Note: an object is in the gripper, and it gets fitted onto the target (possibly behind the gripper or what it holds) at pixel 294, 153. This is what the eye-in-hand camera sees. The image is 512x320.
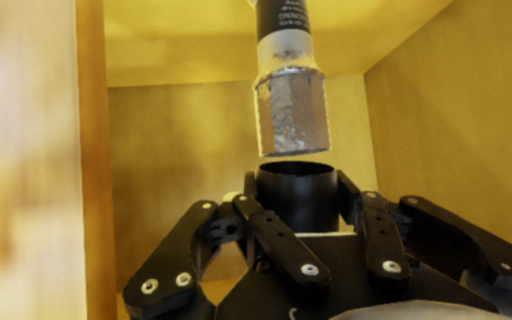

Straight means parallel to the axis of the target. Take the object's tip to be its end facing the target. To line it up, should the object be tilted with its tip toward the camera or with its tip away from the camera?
Tilt it 13.2° with its tip away from the camera.
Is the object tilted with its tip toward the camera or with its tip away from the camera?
It's tilted 13.2° with its tip toward the camera.
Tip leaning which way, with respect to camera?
Toward the camera.
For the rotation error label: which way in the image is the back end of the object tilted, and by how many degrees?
Left, 6.6°
